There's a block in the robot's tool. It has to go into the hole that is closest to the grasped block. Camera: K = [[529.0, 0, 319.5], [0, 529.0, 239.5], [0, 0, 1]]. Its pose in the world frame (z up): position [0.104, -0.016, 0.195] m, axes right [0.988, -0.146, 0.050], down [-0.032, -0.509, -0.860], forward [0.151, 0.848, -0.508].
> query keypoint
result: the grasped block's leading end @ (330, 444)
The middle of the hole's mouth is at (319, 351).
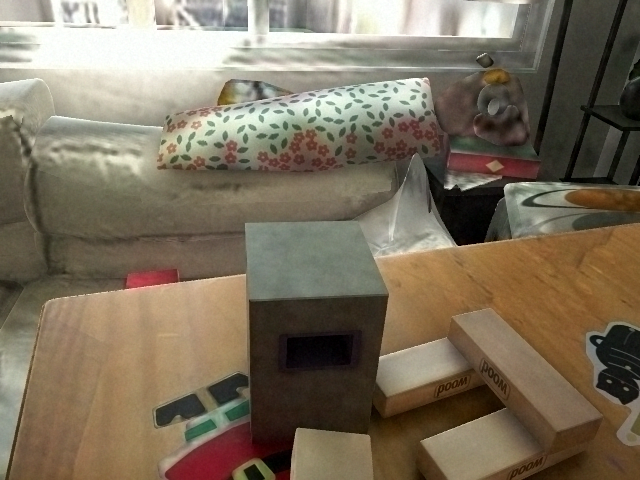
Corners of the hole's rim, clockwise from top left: (287, 337), (353, 334), (350, 364), (286, 368)
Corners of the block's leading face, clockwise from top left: (296, 426), (370, 433), (362, 461), (291, 454)
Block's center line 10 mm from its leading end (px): (330, 471)
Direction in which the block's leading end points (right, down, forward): [0.01, -0.52, 0.85]
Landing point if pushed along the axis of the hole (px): (314, 362)

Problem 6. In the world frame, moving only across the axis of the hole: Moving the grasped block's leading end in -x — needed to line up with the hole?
No

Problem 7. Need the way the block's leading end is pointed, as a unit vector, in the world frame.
[0.16, 0.99, 0.01]

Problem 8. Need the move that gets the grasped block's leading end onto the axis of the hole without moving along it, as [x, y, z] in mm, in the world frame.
[1.8, 0.0, 5.6]

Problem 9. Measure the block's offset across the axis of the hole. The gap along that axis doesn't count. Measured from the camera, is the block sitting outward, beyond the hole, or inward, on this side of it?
Outward

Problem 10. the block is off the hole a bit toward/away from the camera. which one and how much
away, 5 mm

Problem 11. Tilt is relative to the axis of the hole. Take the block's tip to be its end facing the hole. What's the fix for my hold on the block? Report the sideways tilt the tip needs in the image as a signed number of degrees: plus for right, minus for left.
-9°

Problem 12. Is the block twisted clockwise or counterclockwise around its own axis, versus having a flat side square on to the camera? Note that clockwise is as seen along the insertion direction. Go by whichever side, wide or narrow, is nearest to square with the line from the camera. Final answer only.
Clockwise

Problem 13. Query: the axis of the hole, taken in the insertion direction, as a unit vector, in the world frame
[0.00, 1.00, 0.00]

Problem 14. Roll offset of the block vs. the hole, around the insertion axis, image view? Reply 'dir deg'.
cw 5
